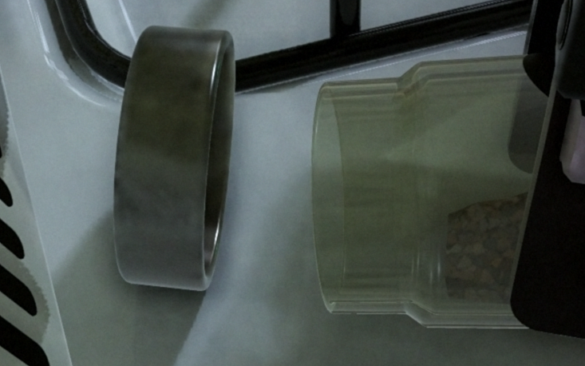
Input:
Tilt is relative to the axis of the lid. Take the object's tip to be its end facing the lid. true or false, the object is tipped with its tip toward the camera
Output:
false

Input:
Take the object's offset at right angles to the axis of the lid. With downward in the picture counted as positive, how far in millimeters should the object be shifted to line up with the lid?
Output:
-4.3 mm

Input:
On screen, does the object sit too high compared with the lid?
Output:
No

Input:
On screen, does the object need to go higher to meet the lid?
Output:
Yes

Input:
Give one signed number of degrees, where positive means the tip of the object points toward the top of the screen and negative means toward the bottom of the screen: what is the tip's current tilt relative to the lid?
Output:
-7

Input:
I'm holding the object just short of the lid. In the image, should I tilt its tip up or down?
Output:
Up

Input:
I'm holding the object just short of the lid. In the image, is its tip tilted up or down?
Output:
Down
